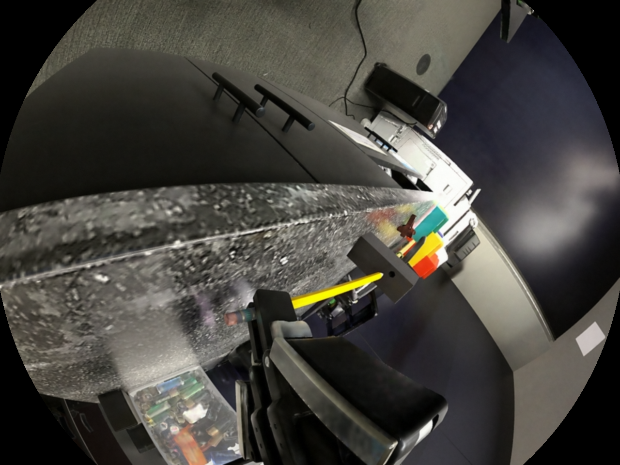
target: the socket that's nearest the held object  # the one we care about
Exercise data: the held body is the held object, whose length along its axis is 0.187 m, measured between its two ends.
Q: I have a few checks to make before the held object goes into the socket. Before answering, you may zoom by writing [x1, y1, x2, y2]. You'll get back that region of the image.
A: [330, 230, 430, 330]
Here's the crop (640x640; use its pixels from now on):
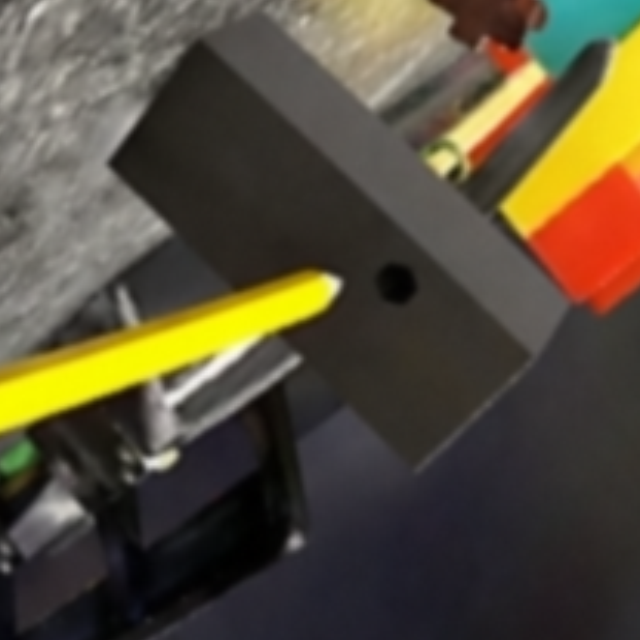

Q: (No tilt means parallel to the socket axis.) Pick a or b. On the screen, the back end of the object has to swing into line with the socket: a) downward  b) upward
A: a

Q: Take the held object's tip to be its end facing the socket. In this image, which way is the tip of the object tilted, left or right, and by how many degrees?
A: Right, 4 degrees

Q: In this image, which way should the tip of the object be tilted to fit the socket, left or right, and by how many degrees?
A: Left, 4 degrees
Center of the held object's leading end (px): [337, 282]
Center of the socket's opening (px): [396, 283]
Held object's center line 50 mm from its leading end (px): [202, 331]
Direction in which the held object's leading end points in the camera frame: [0.69, 0.01, 0.73]
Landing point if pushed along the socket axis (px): [346, 274]
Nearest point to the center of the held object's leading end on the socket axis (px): [388, 291]
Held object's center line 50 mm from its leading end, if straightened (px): [217, 386]
